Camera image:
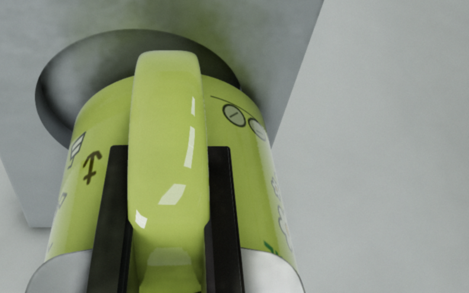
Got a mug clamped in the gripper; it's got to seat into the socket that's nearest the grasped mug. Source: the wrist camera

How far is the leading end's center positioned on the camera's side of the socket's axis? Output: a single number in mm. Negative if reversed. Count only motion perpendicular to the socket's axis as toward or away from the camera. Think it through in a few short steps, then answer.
Leading end at [171, 140], socket at [141, 112]
Gap along the axis ≈ 2.7 mm
Pushed straight in, it lands at [171, 136]
Its miss has a component of 23.5 px farther from the camera
Scale that way ≈ 1.52 px/mm
Offset = 23.5 / 1.52 = 15.5 mm
=> -15.5

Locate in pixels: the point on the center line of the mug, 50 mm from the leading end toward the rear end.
[171, 249]

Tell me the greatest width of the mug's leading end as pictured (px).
191 px

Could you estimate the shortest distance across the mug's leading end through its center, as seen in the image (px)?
122 px

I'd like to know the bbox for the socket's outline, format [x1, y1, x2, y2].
[35, 28, 242, 170]

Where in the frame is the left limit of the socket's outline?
[36, 110]

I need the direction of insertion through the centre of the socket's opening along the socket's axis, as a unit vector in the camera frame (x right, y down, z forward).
[-0.06, -0.72, 0.69]

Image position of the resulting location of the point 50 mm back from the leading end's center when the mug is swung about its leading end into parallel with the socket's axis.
[172, 250]
